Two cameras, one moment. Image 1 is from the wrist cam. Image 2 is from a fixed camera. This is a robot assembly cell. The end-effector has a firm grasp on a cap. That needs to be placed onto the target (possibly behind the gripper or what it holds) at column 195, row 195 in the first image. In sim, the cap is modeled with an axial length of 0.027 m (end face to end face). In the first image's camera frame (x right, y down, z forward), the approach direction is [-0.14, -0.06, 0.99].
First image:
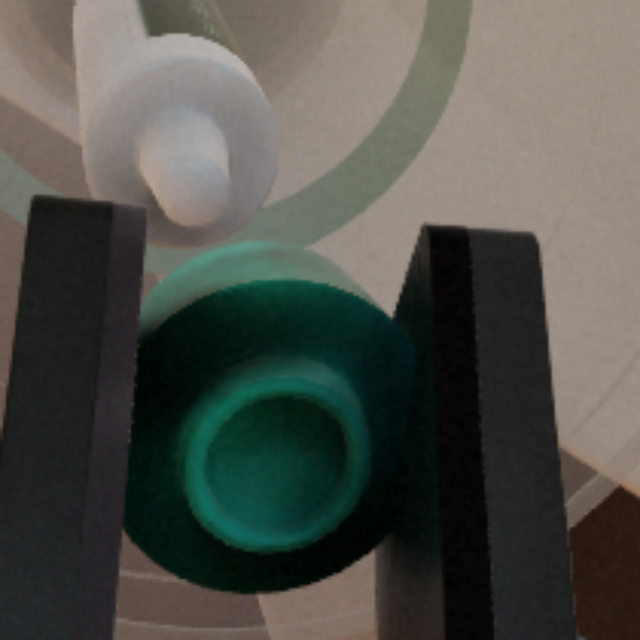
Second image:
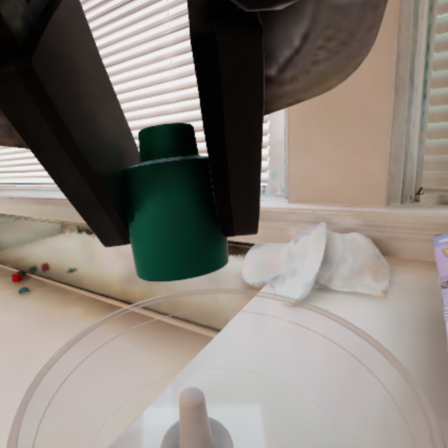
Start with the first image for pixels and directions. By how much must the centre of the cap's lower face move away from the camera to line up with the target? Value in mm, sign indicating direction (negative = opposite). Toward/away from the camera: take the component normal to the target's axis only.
-4.0
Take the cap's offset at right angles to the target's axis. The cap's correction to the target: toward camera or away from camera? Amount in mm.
Toward camera, 4.0 mm.
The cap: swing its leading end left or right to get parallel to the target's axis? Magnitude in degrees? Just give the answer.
0.0°
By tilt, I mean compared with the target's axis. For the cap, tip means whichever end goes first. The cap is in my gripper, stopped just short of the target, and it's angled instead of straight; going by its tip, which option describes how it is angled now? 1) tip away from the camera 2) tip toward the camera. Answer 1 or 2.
1
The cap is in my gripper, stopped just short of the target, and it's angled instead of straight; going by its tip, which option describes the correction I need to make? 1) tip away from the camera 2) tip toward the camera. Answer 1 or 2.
2
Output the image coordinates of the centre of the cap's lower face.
(247, 365)
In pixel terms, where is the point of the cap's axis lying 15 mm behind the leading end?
(263, 416)
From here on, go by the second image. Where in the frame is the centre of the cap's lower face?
(183, 269)
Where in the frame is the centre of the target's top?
(191, 391)
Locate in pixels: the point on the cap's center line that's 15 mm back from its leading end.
(174, 193)
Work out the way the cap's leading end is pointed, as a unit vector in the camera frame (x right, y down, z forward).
[0.12, 0.99, 0.11]
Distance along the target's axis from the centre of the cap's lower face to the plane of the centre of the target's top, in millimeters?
32.0 mm
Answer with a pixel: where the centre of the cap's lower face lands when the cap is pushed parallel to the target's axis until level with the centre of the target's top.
(196, 404)
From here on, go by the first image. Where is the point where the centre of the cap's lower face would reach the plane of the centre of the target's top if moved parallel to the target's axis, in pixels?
(209, 240)
